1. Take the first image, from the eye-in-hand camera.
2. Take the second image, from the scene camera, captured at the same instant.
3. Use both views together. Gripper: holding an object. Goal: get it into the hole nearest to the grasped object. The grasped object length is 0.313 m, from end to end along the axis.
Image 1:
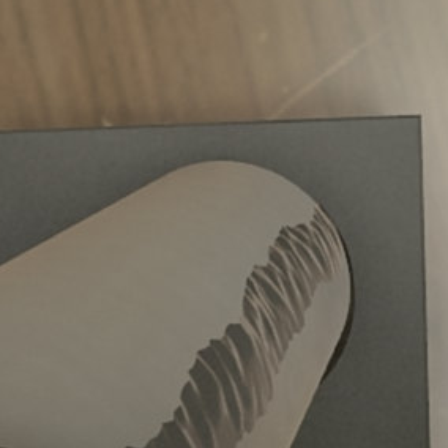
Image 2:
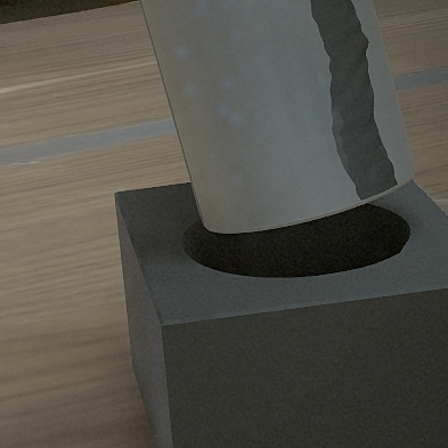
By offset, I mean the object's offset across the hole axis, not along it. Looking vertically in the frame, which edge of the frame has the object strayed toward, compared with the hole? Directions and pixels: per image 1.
The top edge
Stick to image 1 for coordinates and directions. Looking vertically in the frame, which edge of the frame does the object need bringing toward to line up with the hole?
The bottom edge
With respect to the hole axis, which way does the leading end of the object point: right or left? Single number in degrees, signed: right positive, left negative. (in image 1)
9.3
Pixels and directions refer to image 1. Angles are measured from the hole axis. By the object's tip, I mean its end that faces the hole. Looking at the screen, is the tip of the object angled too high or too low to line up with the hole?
Too high
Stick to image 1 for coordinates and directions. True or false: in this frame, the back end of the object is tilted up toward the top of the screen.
False
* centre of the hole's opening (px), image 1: [227, 298]
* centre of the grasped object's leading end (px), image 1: [224, 284]
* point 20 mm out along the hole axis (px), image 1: [219, 308]
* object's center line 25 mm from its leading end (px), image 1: [189, 322]
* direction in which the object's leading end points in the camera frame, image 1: [0.27, -0.19, 0.95]
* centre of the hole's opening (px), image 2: [294, 235]
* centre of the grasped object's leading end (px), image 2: [307, 201]
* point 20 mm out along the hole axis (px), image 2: [288, 145]
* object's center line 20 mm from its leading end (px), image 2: [282, 109]
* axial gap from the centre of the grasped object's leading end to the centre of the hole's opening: 7.3 mm
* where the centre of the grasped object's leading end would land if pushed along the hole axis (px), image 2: [309, 233]
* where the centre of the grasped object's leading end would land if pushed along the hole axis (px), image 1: [226, 281]
